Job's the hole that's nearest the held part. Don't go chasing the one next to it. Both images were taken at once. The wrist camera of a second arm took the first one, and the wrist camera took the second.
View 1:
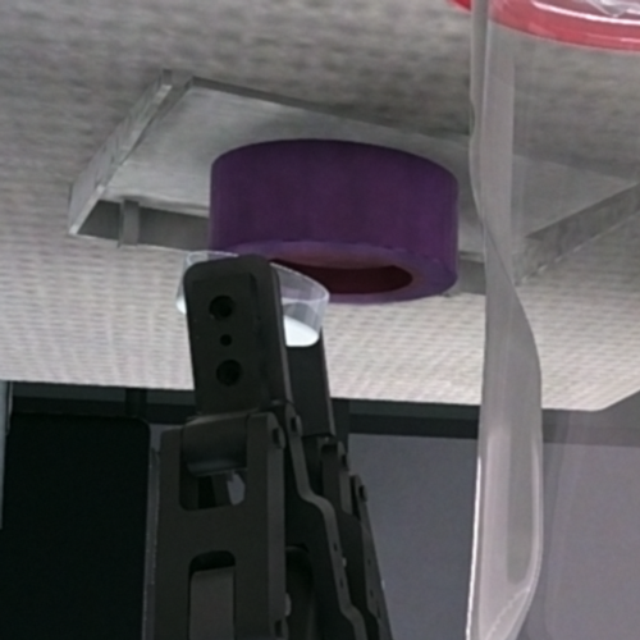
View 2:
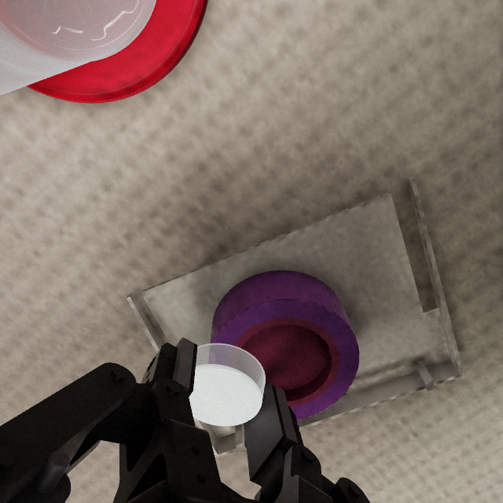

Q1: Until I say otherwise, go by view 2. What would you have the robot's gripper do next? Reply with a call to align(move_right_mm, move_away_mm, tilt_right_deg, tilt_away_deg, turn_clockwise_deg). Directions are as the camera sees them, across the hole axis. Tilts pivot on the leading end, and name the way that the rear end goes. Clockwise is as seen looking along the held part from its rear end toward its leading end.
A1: align(27.4, 1.4, 9, -8, 0)
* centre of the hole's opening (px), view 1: (335, 275)
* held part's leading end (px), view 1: (258, 277)
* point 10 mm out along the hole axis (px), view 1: (334, 310)
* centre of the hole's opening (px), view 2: (284, 364)
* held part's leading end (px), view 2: (222, 374)
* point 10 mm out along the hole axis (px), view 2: (286, 379)
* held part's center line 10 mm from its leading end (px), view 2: (218, 393)
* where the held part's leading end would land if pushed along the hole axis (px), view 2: (223, 365)
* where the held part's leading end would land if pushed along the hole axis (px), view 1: (259, 253)
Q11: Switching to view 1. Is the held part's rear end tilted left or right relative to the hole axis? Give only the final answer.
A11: left
